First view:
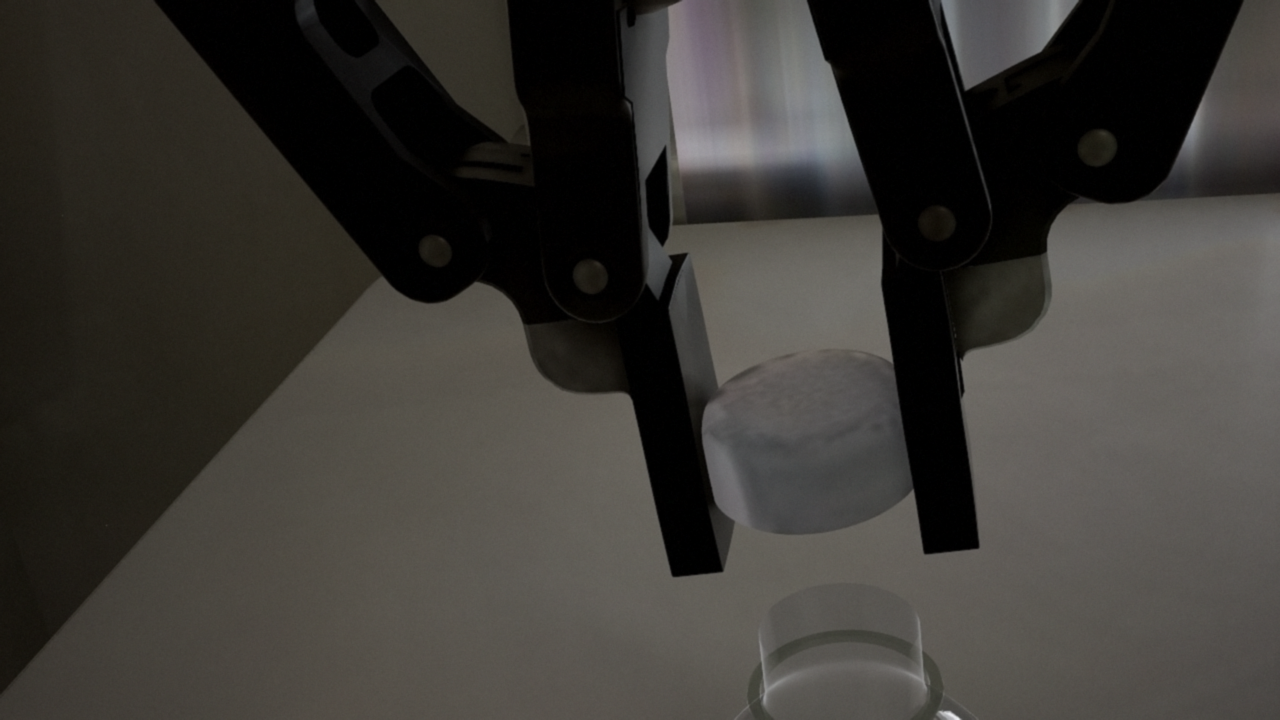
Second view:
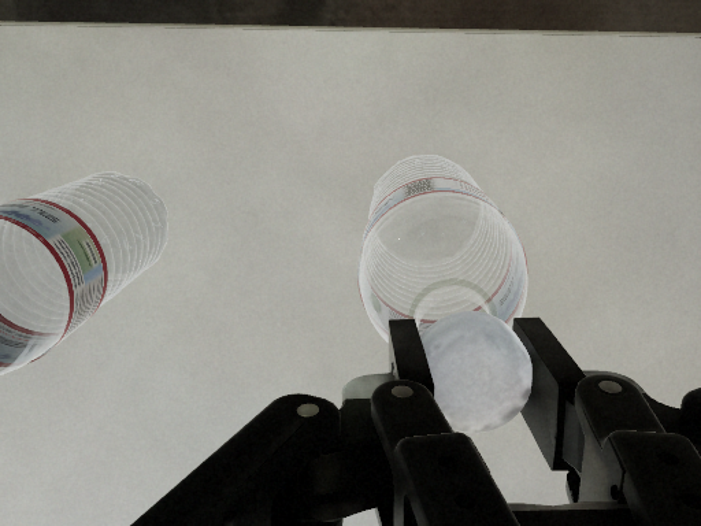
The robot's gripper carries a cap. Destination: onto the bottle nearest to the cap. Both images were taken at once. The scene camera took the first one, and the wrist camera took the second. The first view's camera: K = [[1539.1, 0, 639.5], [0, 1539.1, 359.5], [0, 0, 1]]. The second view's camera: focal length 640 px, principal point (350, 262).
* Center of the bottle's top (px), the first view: (838, 627)
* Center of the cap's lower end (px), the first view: (818, 473)
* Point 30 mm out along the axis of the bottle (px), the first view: (821, 437)
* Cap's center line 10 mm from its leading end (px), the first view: (805, 407)
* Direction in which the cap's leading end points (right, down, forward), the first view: [0.22, 0.87, 0.45]
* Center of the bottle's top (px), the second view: (455, 334)
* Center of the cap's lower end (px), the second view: (467, 364)
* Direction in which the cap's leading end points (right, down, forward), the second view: [-0.02, -0.21, 0.98]
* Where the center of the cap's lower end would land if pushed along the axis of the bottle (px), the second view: (457, 326)
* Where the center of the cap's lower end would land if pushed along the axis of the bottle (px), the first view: (834, 638)
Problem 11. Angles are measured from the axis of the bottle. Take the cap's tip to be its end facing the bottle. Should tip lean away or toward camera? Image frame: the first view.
toward
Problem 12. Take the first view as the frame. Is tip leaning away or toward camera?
away
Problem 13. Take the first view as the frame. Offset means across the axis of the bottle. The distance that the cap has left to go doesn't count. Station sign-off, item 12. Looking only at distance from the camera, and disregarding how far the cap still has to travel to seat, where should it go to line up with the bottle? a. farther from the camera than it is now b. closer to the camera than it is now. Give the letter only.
a
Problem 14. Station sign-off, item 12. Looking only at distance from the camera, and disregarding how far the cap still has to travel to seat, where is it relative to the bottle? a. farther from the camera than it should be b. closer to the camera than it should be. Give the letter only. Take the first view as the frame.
b
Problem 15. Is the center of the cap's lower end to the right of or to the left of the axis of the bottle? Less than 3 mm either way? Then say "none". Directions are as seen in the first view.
none
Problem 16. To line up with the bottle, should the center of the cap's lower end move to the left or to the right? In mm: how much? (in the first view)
Right, 1 mm
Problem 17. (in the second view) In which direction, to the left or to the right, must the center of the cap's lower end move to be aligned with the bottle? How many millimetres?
Left, 1 mm
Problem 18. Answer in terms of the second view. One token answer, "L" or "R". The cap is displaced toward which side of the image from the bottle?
R
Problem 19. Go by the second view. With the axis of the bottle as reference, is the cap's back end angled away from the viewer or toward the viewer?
Toward
